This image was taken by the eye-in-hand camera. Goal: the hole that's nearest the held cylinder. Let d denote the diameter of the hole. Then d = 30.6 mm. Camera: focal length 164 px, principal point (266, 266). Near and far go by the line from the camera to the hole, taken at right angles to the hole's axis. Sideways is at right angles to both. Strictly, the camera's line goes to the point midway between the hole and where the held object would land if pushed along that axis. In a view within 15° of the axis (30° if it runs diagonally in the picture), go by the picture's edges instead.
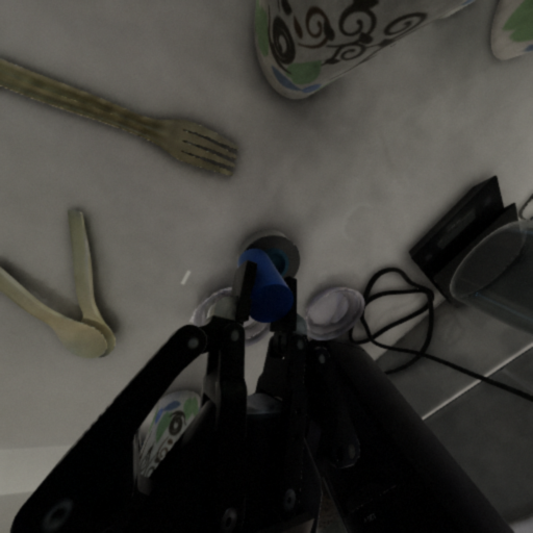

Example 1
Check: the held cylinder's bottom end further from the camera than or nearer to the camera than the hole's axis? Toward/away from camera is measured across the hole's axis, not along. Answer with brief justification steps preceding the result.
Leading end at (253, 263), hole at (270, 266)
Gap along the axis ≈ 4.4 mm
Pushed straight in, it lands at (252, 261)
Its miss has a component of 12.1 px nearer to the camera
Scale that way ≈ 0.9 px/mm
Offset = 12.1 / 0.9 = 13.4 mm
Final answer: Nearer

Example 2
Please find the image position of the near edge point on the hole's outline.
(265, 253)

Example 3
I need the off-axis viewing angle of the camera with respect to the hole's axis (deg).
31°

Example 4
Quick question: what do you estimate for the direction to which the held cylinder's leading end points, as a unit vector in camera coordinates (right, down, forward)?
[-0.25, -0.43, 0.87]

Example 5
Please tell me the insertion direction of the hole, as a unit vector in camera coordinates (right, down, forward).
[-0.24, -0.45, 0.86]

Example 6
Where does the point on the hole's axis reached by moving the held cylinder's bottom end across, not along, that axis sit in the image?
(272, 268)
